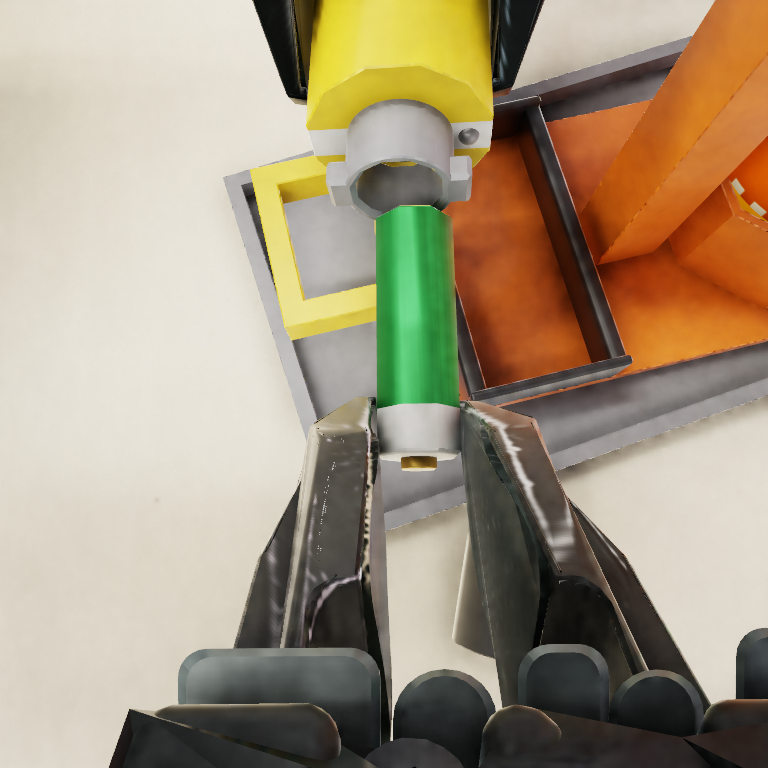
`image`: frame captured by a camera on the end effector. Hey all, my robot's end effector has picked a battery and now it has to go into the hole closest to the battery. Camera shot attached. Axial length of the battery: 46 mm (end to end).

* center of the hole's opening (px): [399, 193]
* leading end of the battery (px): [413, 222]
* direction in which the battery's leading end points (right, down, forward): [-0.01, -0.97, 0.23]
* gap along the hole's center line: 3.0 mm
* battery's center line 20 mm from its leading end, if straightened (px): [412, 320]
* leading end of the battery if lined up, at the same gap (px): [398, 207]
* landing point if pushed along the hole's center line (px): [413, 208]

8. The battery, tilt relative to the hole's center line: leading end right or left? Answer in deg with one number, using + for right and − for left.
-1

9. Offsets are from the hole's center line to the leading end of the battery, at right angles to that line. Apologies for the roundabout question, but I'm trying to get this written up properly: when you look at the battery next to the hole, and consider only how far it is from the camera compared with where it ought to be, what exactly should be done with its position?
Move it closer to the camera

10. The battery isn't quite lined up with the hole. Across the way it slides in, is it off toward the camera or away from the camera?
away

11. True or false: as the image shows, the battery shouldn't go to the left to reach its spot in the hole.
False

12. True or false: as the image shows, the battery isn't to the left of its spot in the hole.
True

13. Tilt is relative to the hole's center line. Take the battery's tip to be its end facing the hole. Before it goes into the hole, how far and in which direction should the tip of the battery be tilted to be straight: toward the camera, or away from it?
5° away from the camera

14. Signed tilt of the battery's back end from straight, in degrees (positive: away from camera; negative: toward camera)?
+5°
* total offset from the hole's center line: 5.4 mm
